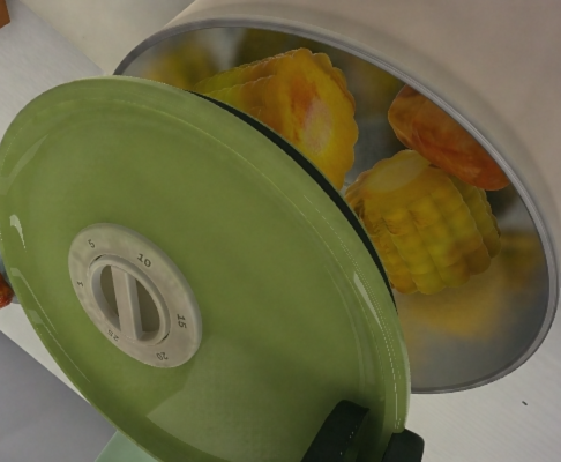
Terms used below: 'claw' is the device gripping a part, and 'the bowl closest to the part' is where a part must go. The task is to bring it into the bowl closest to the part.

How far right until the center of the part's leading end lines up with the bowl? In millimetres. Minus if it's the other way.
+11.4

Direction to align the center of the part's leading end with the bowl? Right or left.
right

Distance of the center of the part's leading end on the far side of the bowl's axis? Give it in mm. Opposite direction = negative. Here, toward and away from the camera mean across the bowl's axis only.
+17.5

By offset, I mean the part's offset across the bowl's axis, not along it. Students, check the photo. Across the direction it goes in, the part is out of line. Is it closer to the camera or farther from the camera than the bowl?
Farther

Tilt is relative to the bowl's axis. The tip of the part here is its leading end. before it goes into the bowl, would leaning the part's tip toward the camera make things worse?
no

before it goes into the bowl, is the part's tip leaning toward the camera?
no

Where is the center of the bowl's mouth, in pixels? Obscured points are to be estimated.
[284, 241]

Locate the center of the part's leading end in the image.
[192, 288]

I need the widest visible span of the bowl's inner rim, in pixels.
486

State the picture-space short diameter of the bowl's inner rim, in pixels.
295

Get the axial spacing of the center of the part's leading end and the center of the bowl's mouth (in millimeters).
17.0

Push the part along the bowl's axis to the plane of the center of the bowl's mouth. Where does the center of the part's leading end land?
[226, 244]

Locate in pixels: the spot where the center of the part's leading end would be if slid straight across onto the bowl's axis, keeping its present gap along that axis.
[249, 290]

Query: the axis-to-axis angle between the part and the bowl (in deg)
15
